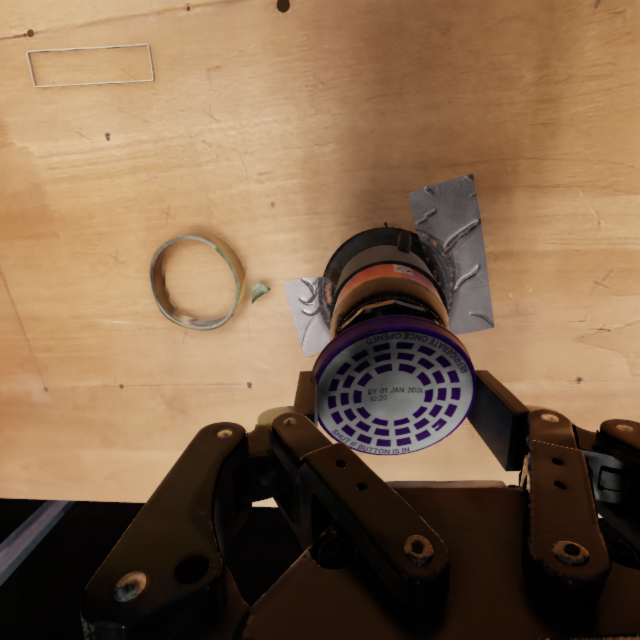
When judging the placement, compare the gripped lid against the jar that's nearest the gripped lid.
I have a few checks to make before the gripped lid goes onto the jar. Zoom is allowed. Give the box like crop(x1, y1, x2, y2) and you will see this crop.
crop(220, 190, 490, 460)
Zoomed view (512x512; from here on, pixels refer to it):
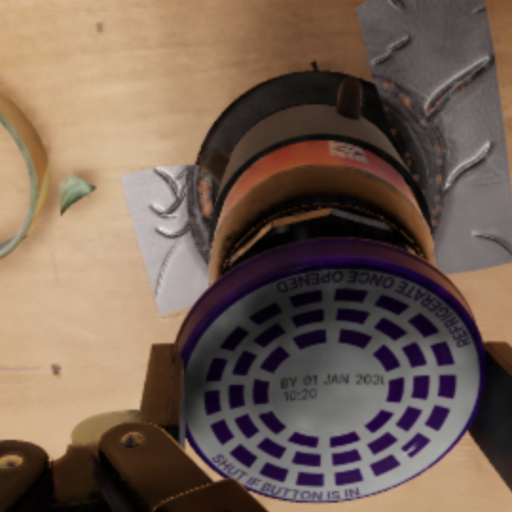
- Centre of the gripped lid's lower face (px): (323, 370)
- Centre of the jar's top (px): (324, 320)
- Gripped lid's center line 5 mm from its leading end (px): (326, 384)
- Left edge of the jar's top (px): (215, 329)
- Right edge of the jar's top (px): (439, 311)
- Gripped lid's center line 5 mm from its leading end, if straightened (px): (324, 381)
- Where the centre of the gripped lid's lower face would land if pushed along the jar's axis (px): (316, 297)

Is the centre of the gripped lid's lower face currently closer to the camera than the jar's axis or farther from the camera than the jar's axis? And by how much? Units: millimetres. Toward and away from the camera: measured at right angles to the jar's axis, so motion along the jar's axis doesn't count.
7.1 mm closer

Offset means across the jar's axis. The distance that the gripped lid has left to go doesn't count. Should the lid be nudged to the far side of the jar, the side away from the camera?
Yes

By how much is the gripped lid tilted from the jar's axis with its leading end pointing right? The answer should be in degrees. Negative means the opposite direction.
-6

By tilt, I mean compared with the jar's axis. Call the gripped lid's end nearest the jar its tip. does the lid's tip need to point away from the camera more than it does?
yes
